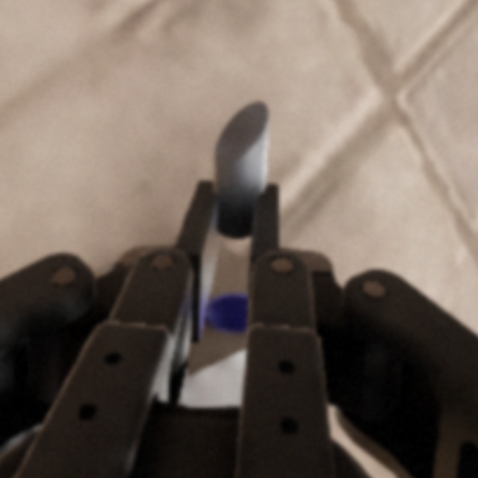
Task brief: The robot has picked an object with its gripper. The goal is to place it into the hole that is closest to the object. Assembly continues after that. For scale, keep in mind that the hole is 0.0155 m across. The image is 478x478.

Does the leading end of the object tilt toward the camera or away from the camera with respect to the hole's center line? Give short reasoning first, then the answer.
If it were straight, the object would be seen about 66° from end-on
It's seen about 55° from end-on
Its back end leans 66 - 55 = 11° toward the camera, so its leading end points away from the camera
=> away

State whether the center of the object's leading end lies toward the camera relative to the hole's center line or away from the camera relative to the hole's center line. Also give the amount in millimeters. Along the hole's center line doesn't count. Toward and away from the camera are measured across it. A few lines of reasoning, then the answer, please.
Leading end at [237, 227], hole at [234, 312]
Gap along the axis ≈ 23.1 mm
Pushed straight in, it lands at [233, 308]
Its miss has a component of 3.5 px away from the camera
Scale that way ≈ 2.16 px/mm
Offset = 3.5 / 2.16 = 1.6 mm
=> 1.6 mm away

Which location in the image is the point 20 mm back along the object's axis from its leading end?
[239, 162]

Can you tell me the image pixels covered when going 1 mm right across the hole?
3.5

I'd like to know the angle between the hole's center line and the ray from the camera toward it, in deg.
59

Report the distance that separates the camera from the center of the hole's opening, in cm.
17.2 cm

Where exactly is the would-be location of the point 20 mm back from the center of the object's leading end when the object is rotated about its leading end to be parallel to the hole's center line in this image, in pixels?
[240, 157]
